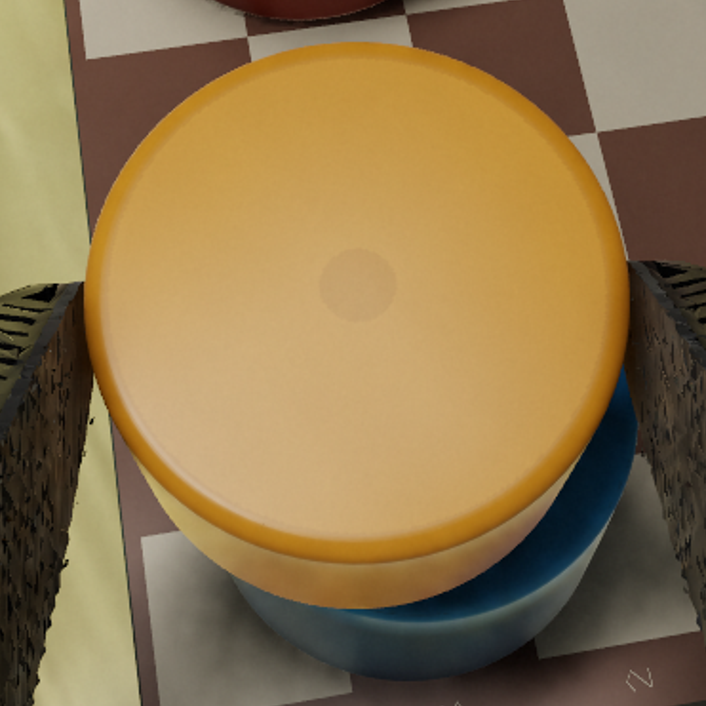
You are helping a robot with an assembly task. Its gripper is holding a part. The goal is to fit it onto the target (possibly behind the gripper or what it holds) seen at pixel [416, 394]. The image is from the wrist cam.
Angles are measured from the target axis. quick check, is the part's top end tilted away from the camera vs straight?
no
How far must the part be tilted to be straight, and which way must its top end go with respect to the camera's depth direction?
6 degrees, top end away from the camera
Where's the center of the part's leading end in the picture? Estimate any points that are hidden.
(356, 380)
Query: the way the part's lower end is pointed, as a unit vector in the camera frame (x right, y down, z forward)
[-0.02, 0.32, 0.95]
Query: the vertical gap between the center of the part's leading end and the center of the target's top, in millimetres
4.0
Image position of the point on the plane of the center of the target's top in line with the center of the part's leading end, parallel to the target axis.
(356, 392)
